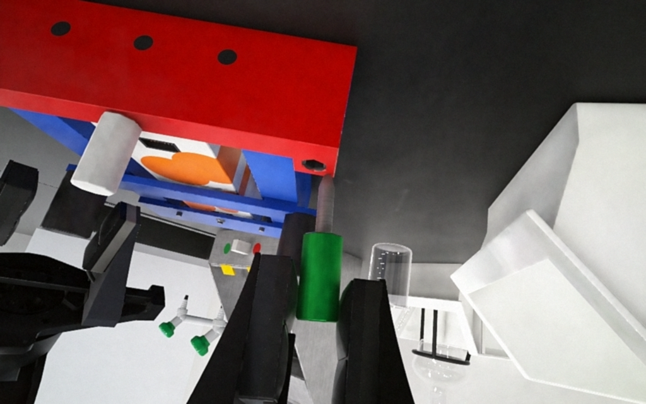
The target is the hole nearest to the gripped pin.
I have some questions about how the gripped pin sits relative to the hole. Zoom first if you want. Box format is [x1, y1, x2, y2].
[260, 140, 370, 250]
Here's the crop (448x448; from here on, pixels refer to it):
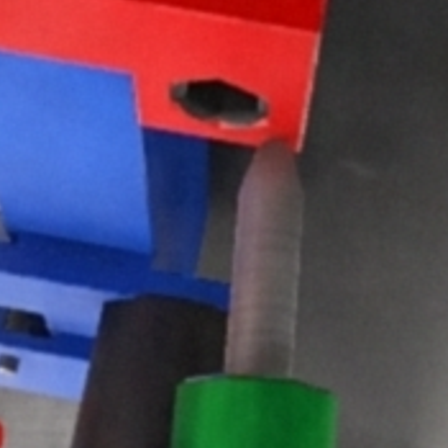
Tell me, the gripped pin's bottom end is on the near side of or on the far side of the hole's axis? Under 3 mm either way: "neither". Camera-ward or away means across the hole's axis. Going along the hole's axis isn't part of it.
Far side
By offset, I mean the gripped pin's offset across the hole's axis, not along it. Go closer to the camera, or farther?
Closer.
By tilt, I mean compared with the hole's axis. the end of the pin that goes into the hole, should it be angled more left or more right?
right
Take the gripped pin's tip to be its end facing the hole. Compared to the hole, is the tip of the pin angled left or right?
Left.
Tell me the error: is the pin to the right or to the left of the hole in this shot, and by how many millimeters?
To the right, 6 millimeters
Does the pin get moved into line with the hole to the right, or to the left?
left
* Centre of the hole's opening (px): (218, 104)
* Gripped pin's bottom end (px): (275, 143)
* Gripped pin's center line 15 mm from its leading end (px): (263, 294)
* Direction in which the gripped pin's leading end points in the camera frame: [0.08, -0.94, 0.32]
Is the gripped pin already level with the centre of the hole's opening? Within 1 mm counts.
Yes
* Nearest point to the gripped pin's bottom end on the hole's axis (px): (217, 110)
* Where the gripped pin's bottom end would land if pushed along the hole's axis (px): (276, 137)
